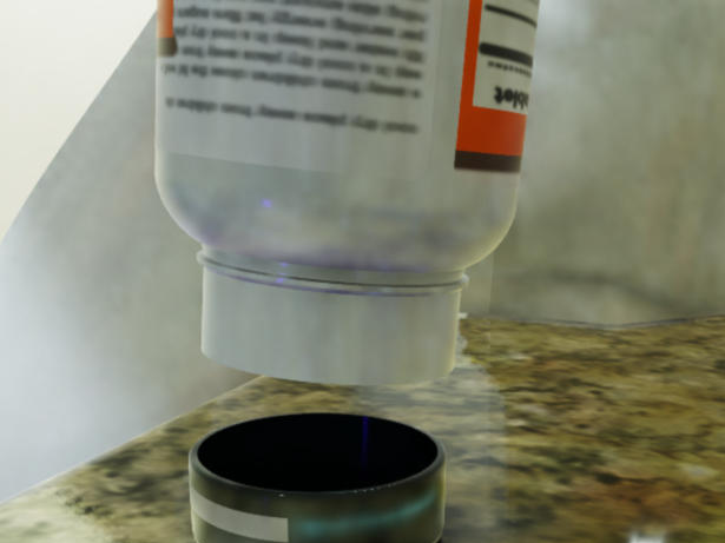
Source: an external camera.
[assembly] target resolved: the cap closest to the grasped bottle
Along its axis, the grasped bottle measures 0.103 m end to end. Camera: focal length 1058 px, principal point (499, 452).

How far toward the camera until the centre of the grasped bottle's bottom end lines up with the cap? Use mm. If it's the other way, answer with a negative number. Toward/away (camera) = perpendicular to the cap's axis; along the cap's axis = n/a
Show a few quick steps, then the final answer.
Leading end at (330, 355), cap at (319, 448)
Gap along the axis ≈ 16.3 mm
Pushed straight in, it lands at (330, 458)
Its miss has a component of 10.1 px toward the camera
Scale that way ≈ 2.15 px/mm
Offset = 10.1 / 2.15 = 4.7 mm
So: -4.7

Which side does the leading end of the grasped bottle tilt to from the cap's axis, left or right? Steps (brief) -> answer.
Leading end at (330, 355)
30 mm back along its center line: (343, 146)
If it were straight, that would be at (328, 145)
The difference has a component of 14.7 px right
At about 7.24 px/mm, that's 14.7 / 7.24 = 2.0 mm
Its rear end leans asin(2.0 / 30) = 4° that way, so its leading end points left
So: left

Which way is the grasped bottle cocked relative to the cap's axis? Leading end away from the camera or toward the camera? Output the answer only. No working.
toward

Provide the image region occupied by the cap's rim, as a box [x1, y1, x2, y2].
[197, 413, 438, 492]

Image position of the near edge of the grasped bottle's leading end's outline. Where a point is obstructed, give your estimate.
(331, 384)

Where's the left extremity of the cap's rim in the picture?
(197, 449)

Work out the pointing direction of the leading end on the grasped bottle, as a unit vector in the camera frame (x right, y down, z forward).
[-0.11, 0.95, 0.28]
